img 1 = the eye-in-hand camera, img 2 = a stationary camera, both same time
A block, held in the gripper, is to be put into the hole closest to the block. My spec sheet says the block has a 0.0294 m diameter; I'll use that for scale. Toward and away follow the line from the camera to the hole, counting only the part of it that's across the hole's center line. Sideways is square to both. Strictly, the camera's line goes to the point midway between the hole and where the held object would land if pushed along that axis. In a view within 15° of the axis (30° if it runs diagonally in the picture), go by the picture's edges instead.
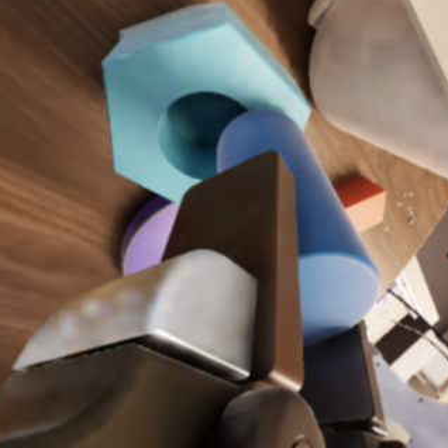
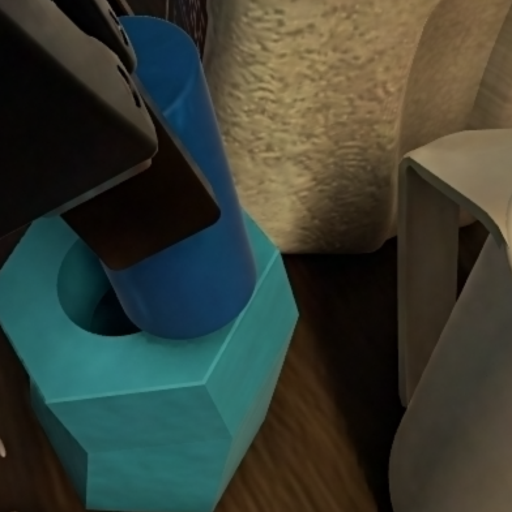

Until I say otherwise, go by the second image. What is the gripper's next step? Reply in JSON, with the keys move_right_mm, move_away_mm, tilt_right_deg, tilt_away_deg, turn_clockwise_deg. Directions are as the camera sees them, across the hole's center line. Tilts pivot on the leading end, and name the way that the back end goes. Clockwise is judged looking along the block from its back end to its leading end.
{"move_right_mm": -11.0, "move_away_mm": 12.6, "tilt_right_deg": -3, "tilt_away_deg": -3, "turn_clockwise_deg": 0}
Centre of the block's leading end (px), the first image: (262, 152)
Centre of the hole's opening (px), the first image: (210, 141)
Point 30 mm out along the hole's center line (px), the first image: (210, 202)
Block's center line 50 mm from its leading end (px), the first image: (293, 269)
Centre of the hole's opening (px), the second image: (125, 272)
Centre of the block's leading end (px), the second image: (188, 282)
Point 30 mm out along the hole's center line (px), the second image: (80, 191)
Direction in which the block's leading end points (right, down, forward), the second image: [0.24, 0.57, 0.79]
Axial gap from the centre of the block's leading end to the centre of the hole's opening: 3.6 mm
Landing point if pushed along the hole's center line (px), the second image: (192, 291)
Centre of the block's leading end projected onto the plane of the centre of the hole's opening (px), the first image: (261, 147)
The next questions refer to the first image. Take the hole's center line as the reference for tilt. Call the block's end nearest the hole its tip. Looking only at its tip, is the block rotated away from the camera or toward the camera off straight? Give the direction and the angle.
Away from the camera, 4°
